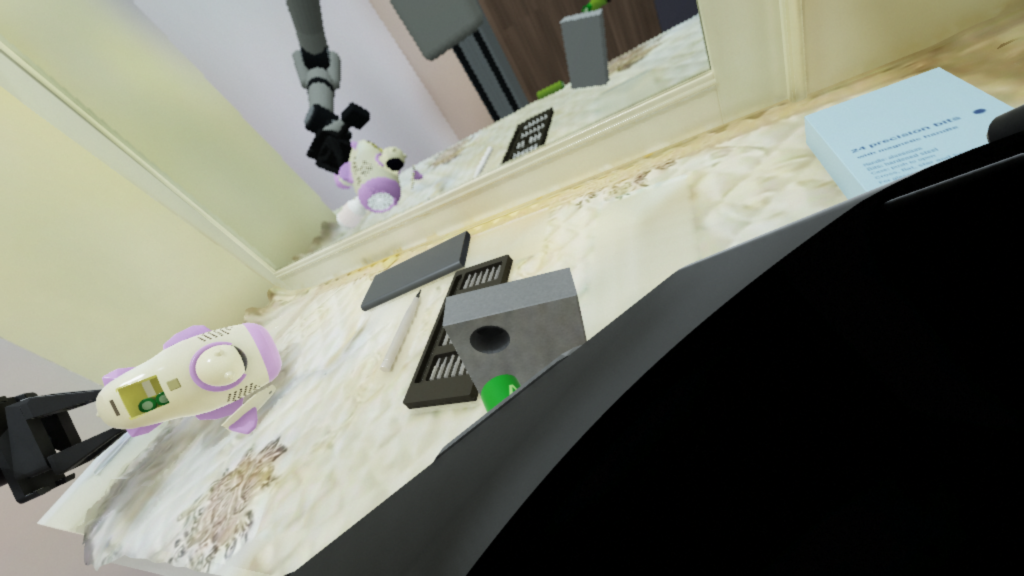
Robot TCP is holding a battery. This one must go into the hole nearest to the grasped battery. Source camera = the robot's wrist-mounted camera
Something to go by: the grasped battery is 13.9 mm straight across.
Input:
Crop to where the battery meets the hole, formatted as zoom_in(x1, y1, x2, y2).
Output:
zoom_in(400, 260, 570, 430)
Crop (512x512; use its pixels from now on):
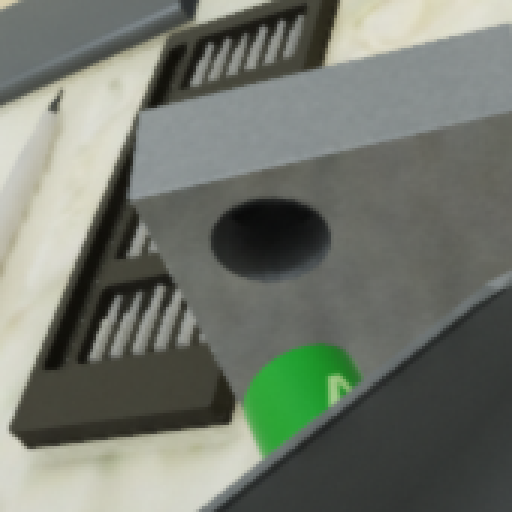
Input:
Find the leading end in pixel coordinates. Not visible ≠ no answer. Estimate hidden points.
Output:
(297, 383)
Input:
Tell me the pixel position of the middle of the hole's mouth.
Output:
(271, 241)
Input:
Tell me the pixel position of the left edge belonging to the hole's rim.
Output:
(210, 242)
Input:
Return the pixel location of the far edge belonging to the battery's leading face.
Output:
(299, 425)
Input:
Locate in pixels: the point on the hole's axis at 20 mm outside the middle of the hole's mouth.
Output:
(271, 357)
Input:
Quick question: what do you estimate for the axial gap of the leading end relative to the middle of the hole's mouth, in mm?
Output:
30
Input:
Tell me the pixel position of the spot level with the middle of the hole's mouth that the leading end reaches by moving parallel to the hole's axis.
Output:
(292, 200)
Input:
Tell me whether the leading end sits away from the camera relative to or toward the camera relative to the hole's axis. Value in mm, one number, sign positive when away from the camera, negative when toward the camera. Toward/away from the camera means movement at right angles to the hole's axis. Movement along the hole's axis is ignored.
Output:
-8
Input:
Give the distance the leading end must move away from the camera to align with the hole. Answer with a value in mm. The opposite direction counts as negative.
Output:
8
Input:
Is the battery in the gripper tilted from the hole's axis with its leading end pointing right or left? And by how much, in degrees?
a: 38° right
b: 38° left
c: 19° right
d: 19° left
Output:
d
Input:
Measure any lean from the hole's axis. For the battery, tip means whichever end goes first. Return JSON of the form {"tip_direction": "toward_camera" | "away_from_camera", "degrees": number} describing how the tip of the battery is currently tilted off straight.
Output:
{"tip_direction": "away_from_camera", "degrees": 7}
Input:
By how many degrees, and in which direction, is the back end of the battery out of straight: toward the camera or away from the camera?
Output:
7°, toward the camera
